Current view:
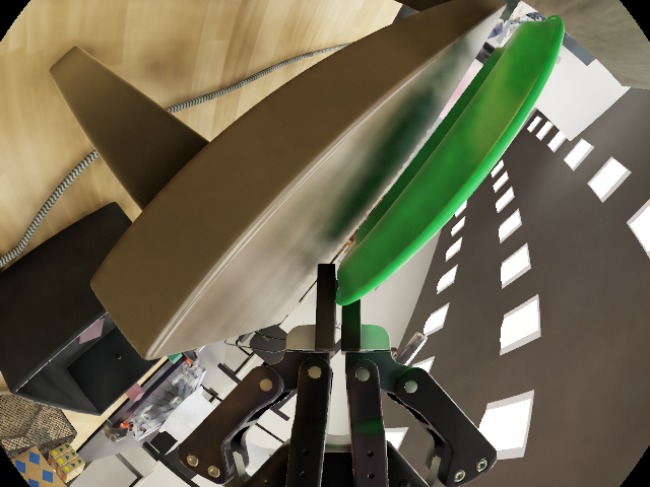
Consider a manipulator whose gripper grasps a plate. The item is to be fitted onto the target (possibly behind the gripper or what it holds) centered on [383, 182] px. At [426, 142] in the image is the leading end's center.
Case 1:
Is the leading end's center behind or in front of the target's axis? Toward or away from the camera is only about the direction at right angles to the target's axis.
in front

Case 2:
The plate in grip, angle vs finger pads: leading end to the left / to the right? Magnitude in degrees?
left, 51°

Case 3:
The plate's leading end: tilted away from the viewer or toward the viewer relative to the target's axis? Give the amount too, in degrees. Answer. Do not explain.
toward, 2°

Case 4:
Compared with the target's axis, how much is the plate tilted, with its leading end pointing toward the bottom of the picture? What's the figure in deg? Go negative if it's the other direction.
-1

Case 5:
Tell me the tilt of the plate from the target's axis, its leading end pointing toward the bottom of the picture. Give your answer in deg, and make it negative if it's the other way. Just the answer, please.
-1
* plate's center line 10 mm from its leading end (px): [441, 154]
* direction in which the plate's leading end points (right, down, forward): [-0.78, -0.62, 0.07]
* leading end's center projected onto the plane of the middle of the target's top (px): [415, 134]
